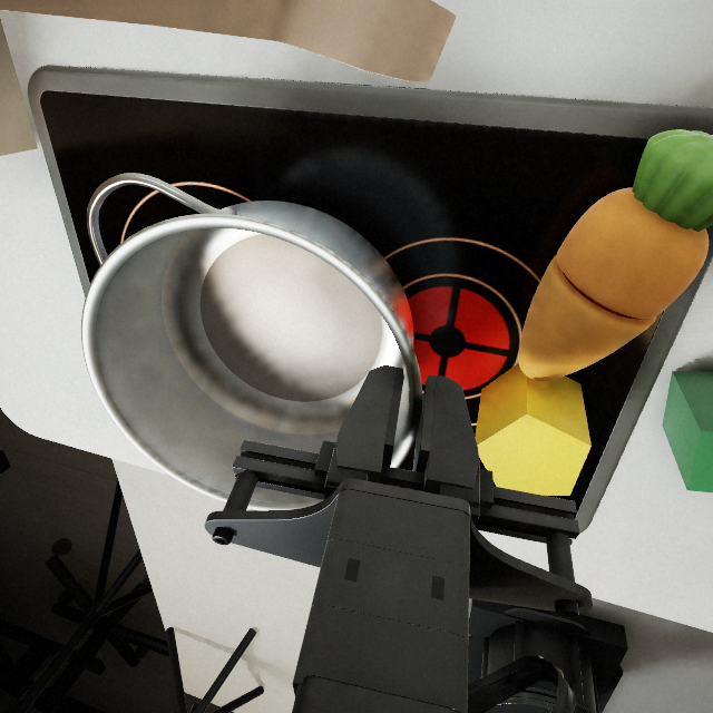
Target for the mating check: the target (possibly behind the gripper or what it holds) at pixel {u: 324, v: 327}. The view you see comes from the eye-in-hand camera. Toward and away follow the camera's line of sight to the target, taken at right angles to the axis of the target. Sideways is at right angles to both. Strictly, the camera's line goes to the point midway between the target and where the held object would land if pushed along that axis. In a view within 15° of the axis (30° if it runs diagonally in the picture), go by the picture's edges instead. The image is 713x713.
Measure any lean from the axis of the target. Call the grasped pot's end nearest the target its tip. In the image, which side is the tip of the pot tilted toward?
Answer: Left
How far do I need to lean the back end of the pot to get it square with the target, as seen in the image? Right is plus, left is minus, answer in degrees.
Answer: -5°
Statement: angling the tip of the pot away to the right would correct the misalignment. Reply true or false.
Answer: true
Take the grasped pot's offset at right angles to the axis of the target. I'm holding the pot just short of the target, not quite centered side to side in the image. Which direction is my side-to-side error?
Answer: Leftward.
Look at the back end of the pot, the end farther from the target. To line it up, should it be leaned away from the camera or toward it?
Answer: Away
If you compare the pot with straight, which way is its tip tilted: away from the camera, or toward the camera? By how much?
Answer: Away from the camera, 5 degrees
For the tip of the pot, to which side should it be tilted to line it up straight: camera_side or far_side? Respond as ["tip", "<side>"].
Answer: ["tip", "camera_side"]
